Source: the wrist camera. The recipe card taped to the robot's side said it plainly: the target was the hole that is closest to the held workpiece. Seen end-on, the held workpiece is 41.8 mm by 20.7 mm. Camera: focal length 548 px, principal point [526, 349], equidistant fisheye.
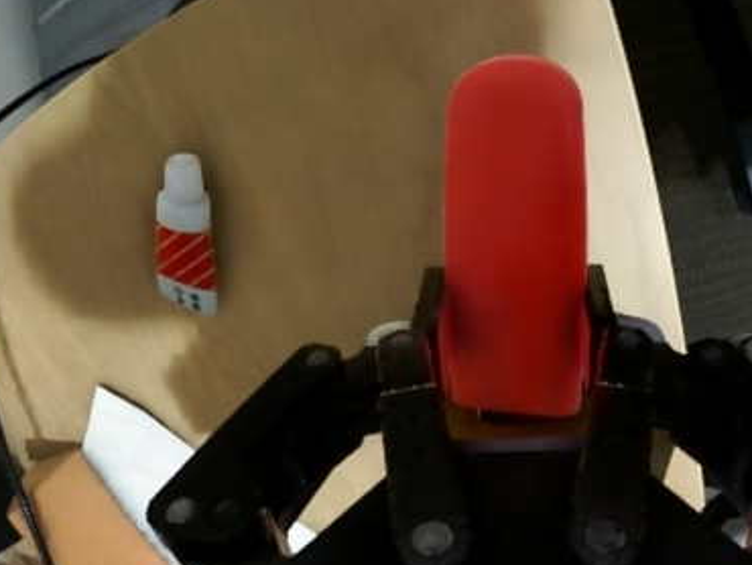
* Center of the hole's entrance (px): [543, 397]
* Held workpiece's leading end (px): [517, 391]
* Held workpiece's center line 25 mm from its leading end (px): [517, 330]
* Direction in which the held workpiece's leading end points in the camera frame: [0.00, 0.80, 0.60]
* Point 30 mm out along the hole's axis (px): [545, 328]
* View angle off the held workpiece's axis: 49 degrees
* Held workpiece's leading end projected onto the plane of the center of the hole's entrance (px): [518, 402]
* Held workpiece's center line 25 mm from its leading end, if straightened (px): [517, 333]
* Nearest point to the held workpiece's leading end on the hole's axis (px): [543, 387]
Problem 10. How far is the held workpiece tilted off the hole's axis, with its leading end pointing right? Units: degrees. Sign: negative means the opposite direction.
0
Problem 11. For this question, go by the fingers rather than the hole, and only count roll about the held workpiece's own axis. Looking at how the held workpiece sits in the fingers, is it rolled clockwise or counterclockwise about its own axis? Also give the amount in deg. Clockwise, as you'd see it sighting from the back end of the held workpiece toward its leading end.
9 degrees clockwise
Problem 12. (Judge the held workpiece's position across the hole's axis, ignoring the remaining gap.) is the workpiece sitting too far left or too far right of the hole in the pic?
too far left
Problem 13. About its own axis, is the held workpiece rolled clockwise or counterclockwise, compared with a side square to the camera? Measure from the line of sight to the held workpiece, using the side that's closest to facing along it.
Clockwise
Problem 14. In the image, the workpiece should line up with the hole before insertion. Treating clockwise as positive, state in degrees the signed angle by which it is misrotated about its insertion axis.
+11°
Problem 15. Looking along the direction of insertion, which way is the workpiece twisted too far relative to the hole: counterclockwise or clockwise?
clockwise
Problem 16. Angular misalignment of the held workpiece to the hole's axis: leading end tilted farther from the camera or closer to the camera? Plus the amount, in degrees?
4 degrees closer
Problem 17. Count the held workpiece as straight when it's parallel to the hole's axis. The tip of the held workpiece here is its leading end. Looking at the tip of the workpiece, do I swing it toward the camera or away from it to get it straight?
Away
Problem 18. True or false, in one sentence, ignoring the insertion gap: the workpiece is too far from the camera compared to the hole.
False, it is not too far from the camera.
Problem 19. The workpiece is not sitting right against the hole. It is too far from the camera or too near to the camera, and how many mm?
Too near to the camera, by 2 mm.
